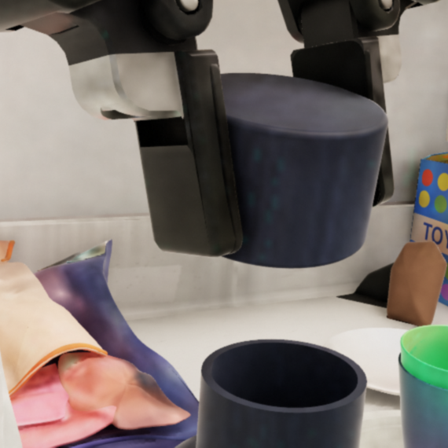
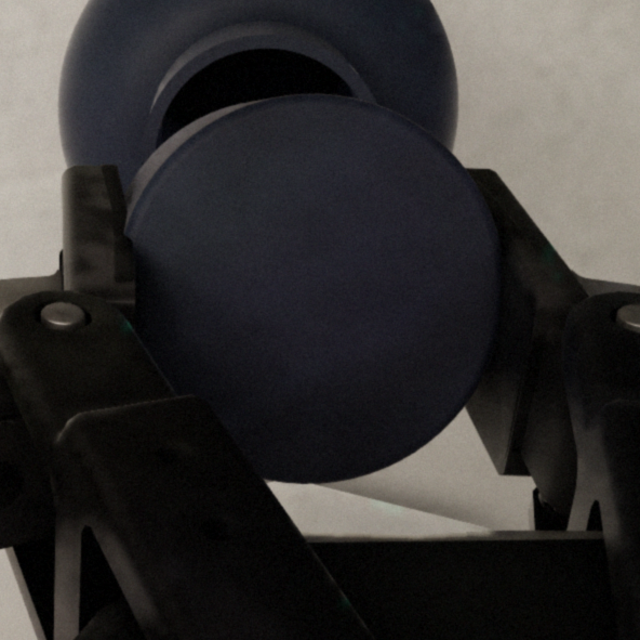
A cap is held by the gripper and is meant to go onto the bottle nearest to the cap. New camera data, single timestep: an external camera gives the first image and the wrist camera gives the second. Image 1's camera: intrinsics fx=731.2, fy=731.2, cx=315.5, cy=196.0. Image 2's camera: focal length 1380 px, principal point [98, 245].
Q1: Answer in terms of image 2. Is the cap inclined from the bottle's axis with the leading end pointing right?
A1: No

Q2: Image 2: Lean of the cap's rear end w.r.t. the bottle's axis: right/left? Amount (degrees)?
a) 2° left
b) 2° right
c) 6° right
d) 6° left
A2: c

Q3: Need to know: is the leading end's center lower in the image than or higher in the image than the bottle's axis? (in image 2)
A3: Lower

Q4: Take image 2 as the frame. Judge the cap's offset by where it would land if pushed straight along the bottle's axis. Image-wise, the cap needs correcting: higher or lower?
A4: Higher

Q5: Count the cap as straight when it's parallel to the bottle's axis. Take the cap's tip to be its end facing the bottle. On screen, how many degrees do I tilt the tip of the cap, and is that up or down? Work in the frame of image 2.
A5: 10°, up

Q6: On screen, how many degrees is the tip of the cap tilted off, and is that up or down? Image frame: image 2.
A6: 10°, down
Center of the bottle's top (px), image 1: [284, 371]
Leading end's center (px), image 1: [270, 223]
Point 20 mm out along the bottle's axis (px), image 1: [292, 285]
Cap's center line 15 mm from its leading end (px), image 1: [278, 159]
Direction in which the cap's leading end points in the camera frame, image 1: [-0.15, 0.91, 0.38]
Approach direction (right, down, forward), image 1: [-0.09, 0.98, 0.20]
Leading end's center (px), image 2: [273, 267]
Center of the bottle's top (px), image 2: [264, 158]
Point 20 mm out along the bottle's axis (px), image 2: [269, 185]
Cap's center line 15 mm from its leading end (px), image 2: [292, 279]
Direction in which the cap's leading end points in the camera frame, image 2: [-0.03, -0.08, 1.00]
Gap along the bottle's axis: 31.9 mm
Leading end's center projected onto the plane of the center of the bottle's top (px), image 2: [264, 211]
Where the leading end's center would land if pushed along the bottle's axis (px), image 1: [258, 359]
